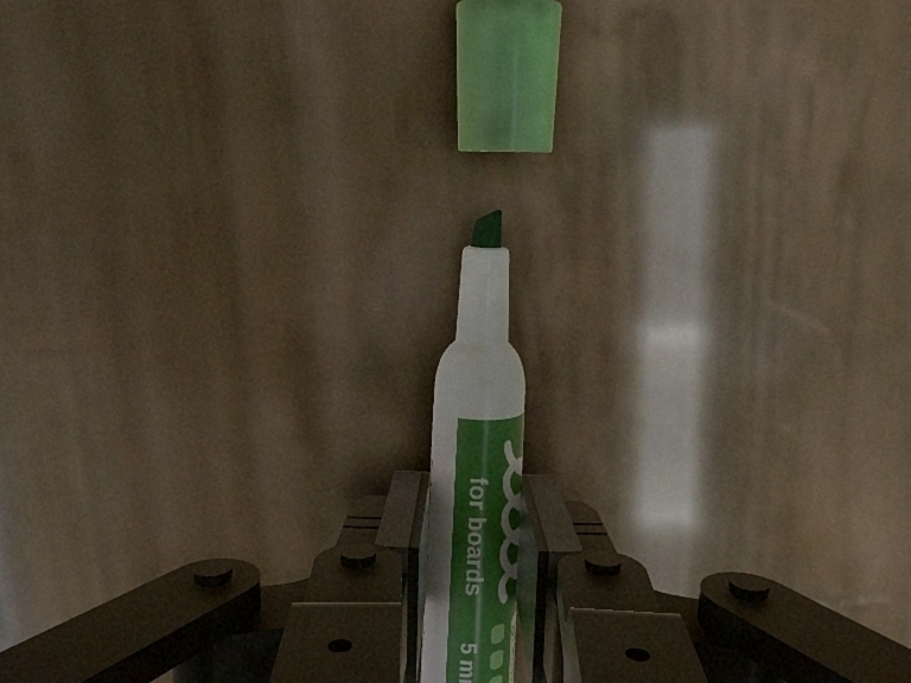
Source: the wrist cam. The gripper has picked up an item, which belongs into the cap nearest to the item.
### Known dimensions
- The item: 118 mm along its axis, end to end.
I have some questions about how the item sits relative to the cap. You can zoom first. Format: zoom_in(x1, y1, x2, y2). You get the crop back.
zoom_in(340, 100, 640, 400)
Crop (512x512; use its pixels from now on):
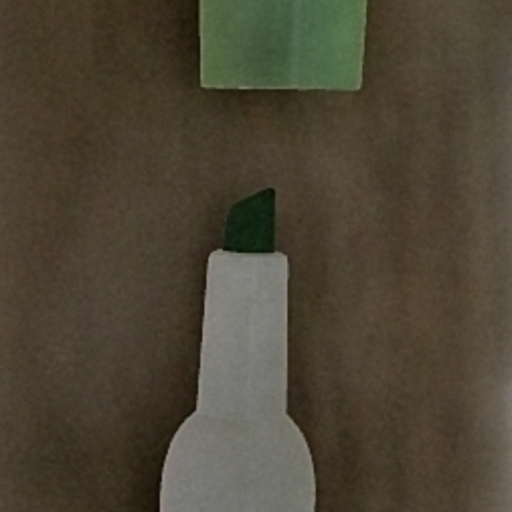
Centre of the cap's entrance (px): (280, 88)
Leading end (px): (259, 186)
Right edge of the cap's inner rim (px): (329, 89)
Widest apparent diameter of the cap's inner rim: 98 px
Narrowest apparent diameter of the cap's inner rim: 0 px
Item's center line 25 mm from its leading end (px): (248, 432)
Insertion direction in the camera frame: [0.02, -0.98, -0.22]
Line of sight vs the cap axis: 90°
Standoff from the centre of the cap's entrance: 9.6 mm
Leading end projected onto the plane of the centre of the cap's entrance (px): (262, 88)
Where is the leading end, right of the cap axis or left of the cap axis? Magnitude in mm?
Left, 1.8 mm
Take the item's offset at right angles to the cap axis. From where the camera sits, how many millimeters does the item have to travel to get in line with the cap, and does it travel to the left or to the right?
1.8 mm, to the right
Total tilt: 3°
